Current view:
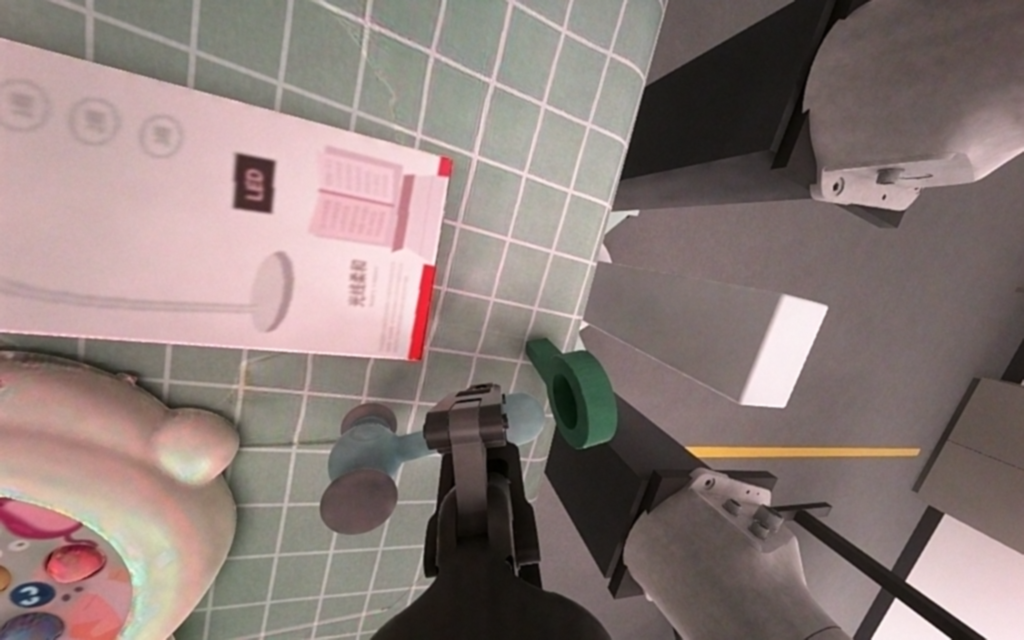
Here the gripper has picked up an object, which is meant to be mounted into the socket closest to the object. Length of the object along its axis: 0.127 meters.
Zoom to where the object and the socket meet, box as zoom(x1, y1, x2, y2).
zoom(370, 320, 630, 580)
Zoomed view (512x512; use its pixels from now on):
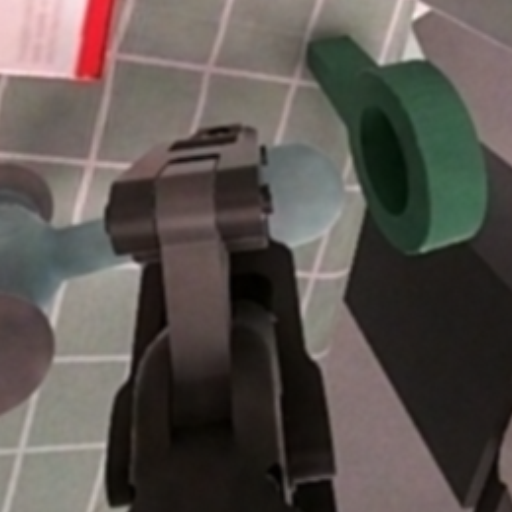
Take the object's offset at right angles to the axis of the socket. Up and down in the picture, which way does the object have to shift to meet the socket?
Up
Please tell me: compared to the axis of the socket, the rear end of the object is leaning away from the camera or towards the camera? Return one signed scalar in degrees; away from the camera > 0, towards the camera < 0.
-1
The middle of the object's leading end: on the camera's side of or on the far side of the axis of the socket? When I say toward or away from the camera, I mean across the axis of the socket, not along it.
far side
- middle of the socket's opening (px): (382, 159)
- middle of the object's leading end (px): (341, 179)
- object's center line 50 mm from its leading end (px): (193, 217)
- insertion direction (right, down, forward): [0.95, -0.16, 0.27]
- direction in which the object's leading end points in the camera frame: [0.95, -0.16, 0.28]
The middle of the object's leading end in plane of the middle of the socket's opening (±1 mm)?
no
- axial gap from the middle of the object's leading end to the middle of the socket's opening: 14.1 mm
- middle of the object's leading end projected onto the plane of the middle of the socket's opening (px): (380, 170)
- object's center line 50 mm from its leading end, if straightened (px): (193, 217)
